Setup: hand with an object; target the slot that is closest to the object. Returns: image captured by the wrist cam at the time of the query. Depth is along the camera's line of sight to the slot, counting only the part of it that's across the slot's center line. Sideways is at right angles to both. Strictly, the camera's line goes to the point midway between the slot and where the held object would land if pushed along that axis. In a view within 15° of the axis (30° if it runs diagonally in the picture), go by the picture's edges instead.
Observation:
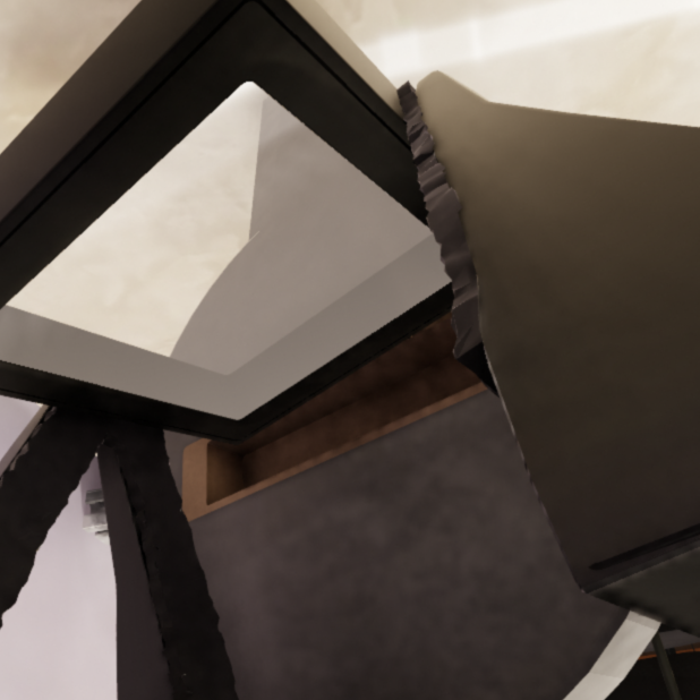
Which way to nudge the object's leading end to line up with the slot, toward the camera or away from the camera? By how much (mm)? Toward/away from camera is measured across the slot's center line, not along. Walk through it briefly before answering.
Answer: Leading end at (362, 339), slot at (331, 413)
Gap along the axis ≈ 11.0 mm
Pushed straight in, it lands at (394, 360)
Its miss has a component of 28.1 px toward the camera
Scale that way ≈ 3.54 px/mm
Offset = 28.1 / 3.54 = 7.9 mm
So: Away, 7.9 mm

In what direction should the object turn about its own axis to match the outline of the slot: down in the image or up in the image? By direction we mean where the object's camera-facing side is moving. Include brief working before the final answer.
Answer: Across its leading end, its midline runs from (232, 423) to (523, 233)
Matched to the slot, that would run from (229, 407) to (531, 251)
So it's rolled about 6° up in the image
So: Down

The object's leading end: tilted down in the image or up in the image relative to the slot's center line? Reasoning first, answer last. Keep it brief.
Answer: Leading end at (362, 339)
50 mm back along its center line: (156, 238)
If it were straight, that would be at (150, 195)
The difference has a component of 36.0 px down in the image
At about 7.33 px/mm, that's 36.0 / 7.33 = 4.9 mm
Its tail end leans asin(4.9 / 50) = 6° that way, so its leading end points up in the image
So: Up

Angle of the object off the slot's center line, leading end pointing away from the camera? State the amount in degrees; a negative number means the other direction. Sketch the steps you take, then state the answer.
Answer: If it were straight, the object would be seen about 46° from end-on
It's seen about 38° from end-on
Its tail end leans 46 - 38 = 8° toward the camera, so its leading end points away from the camera
So: 8

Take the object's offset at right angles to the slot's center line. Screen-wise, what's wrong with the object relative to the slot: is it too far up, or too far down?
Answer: It's too far up on the screen.

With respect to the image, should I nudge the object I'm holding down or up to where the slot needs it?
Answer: down
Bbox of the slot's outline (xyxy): [206, 301, 500, 506]
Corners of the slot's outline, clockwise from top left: (206, 442), (480, 301), (500, 373), (206, 506)
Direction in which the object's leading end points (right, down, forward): [0.58, 0.25, 0.78]
